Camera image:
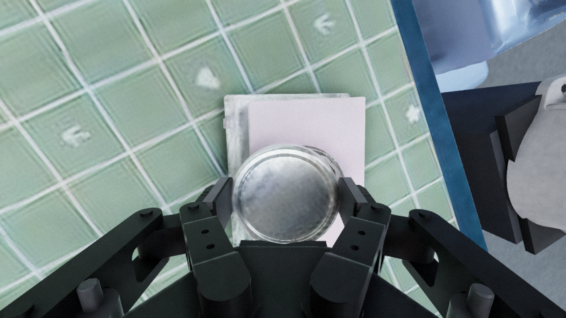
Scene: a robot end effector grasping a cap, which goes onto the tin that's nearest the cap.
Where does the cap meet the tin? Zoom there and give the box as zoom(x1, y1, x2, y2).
zoom(180, 88, 410, 318)
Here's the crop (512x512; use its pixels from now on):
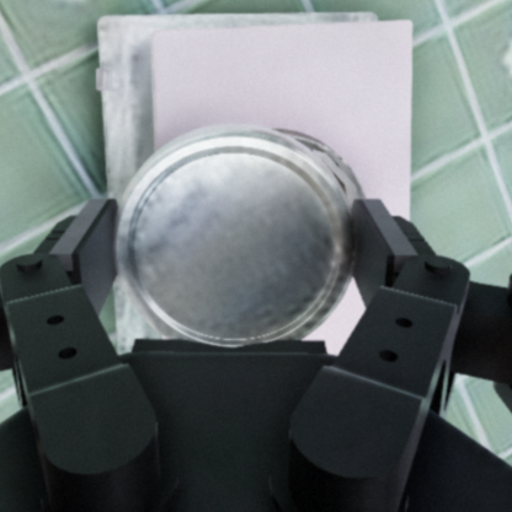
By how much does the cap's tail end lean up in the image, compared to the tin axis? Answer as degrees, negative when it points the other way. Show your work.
Leading end at (234, 238)
10 mm back along its center line: (233, 252)
If it were straight, that would be at (242, 249)
The difference has a component of 2.0 px down in the image
At about 3.56 px/mm, that's 2.0 / 3.56 = 0.6 mm
Its tail end leans asin(0.6 / 10) = 3° that way, so its leading end points up in the image
=> -3
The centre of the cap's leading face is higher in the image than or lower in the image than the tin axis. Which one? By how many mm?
4.6 mm higher
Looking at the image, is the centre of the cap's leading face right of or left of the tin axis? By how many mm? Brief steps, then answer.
Leading end at (234, 238), tin at (277, 233)
Gap along the axis ≈ 15.3 mm
Pushed straight on, it lands at (223, 223)
Its miss has a component of 54.4 px left
Scale that way ≈ 3.06 px/mm
Offset = 54.4 / 3.06 = 17.8 mm
=> 17.8 mm left
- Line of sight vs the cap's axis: 22 deg
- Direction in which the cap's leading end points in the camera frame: [0.02, -0.23, 0.97]
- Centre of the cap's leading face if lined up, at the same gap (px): (293, 249)
